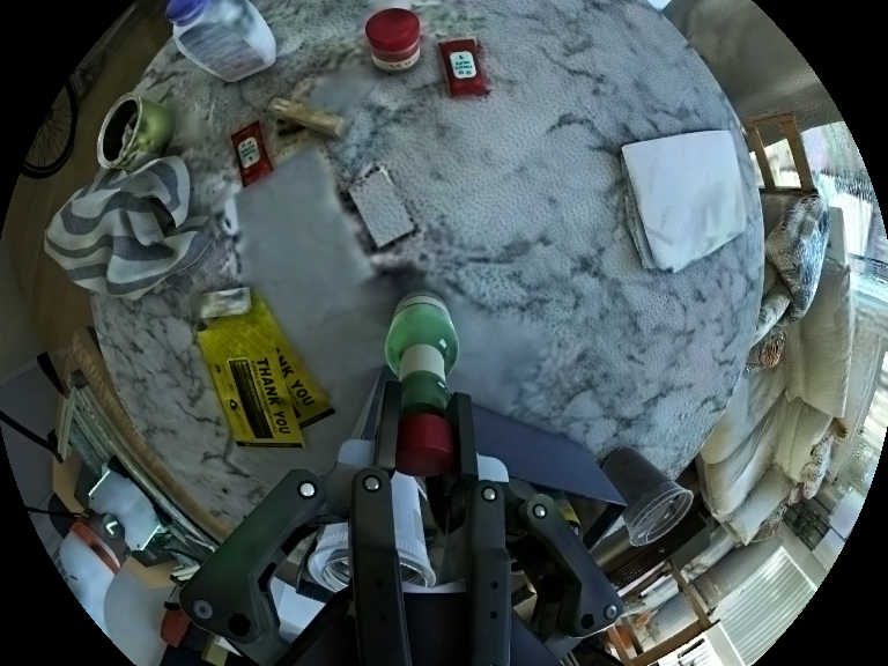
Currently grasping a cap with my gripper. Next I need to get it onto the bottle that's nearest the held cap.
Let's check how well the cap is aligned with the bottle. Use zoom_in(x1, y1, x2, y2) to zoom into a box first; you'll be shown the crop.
zoom_in(360, 370, 480, 490)
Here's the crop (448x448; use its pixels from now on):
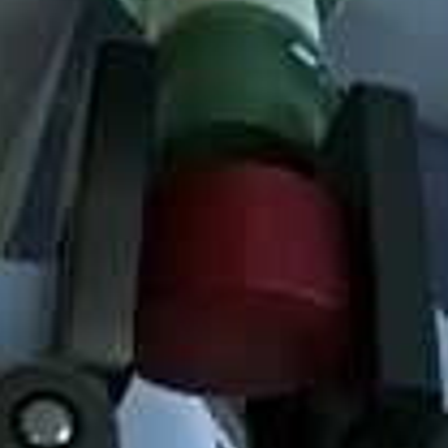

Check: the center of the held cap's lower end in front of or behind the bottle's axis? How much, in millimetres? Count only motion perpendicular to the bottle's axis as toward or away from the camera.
Behind, 0.3 mm

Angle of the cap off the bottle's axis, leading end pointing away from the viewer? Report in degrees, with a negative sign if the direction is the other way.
-19
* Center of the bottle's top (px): x=233, y=189
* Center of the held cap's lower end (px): x=231, y=228
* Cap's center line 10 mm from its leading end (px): x=232, y=309
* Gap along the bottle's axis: 6.9 mm
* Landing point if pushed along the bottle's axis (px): x=231, y=192
